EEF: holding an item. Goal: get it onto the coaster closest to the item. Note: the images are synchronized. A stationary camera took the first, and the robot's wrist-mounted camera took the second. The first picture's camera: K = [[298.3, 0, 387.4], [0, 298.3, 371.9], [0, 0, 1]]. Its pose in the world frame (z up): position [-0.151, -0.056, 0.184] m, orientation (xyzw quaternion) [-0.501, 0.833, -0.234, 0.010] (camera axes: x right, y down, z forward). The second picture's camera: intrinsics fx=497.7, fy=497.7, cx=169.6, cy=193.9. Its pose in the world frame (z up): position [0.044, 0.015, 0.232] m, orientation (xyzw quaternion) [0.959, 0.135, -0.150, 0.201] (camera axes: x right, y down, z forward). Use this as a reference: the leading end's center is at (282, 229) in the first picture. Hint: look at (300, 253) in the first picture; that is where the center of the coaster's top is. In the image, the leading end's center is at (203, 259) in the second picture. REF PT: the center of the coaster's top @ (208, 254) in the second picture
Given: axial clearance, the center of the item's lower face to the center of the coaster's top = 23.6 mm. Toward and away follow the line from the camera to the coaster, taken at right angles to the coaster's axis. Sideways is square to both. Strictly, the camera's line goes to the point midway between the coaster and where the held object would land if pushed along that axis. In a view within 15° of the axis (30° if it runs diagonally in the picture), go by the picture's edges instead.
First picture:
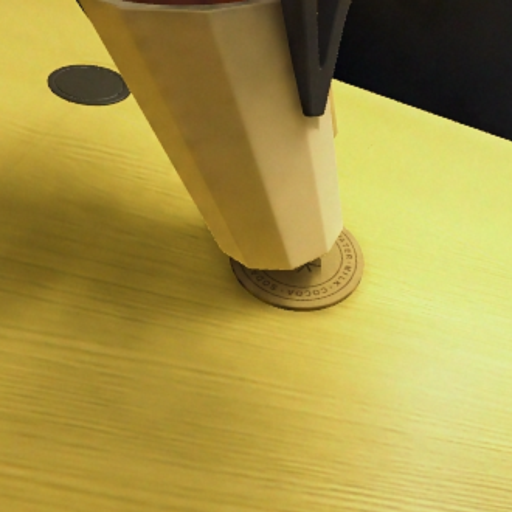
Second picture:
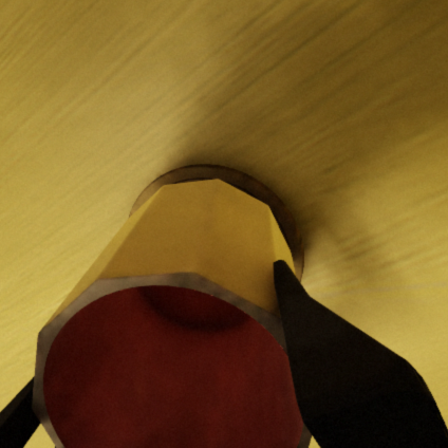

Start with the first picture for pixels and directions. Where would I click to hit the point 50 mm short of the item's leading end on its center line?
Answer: (254, 143)
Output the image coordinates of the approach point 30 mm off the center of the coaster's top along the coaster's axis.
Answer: (298, 219)
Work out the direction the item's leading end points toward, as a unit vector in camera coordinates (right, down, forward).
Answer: [-0.02, 0.48, 0.88]
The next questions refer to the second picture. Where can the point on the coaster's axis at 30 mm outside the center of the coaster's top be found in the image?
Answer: (191, 282)
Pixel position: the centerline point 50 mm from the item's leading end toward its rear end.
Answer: (190, 311)
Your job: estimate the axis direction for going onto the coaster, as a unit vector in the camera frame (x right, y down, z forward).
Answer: [0.34, -0.34, 0.87]
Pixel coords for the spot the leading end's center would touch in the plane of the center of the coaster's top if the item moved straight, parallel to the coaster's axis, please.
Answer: (216, 238)
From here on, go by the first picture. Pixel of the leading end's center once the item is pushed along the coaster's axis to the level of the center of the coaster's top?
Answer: (285, 255)
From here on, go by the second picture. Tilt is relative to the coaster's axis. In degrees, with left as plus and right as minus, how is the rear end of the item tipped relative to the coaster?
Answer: -7.3°
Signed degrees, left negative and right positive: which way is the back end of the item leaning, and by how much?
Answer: +7.3°
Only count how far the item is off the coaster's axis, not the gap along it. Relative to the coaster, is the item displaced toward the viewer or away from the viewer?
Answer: Toward the viewer
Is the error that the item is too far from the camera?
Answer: No
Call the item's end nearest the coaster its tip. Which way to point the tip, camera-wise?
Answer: Toward the camera.
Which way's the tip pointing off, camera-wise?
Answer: Away from the camera.
